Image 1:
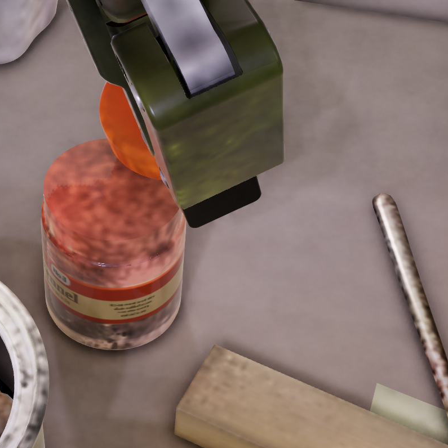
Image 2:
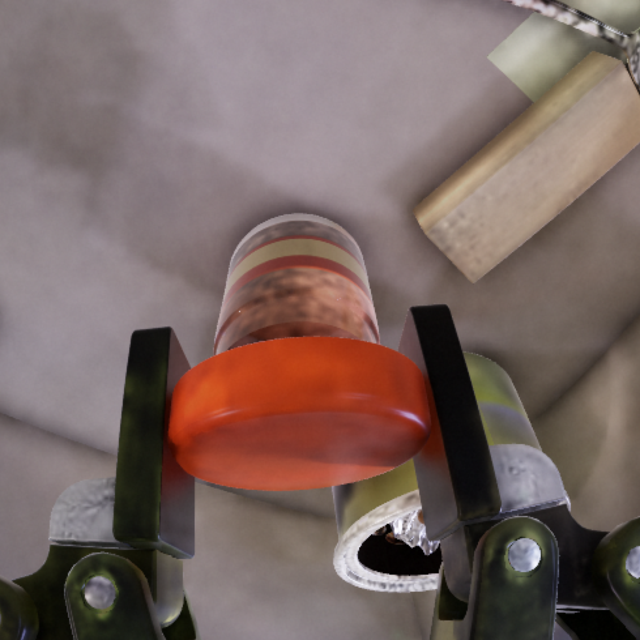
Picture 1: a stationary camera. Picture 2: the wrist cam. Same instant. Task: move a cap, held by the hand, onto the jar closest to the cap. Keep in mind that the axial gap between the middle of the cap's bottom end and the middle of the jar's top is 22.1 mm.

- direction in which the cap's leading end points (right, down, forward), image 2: [-0.04, -0.81, 0.59]
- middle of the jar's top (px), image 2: [296, 387]
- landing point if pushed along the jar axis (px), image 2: [293, 321]
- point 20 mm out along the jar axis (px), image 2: [300, 458]
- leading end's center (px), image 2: [298, 402]
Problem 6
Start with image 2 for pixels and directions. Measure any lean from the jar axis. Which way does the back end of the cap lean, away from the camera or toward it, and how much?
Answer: Away from the camera, 16.8 degrees.
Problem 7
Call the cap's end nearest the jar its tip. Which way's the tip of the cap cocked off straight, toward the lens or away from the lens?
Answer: Toward
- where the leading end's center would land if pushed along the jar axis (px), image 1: [180, 172]
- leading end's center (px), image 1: [184, 117]
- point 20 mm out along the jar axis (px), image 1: [114, 137]
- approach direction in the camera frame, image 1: [-0.04, 0.63, 0.78]
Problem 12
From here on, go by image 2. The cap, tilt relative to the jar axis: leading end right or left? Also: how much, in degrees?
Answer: 1.1° left
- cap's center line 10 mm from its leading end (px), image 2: [301, 457]
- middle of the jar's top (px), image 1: [114, 187]
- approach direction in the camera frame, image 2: [-0.01, -0.60, 0.80]
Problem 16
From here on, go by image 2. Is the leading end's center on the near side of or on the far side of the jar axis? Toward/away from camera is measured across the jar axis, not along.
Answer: near side
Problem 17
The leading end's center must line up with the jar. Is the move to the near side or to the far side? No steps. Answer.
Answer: far side
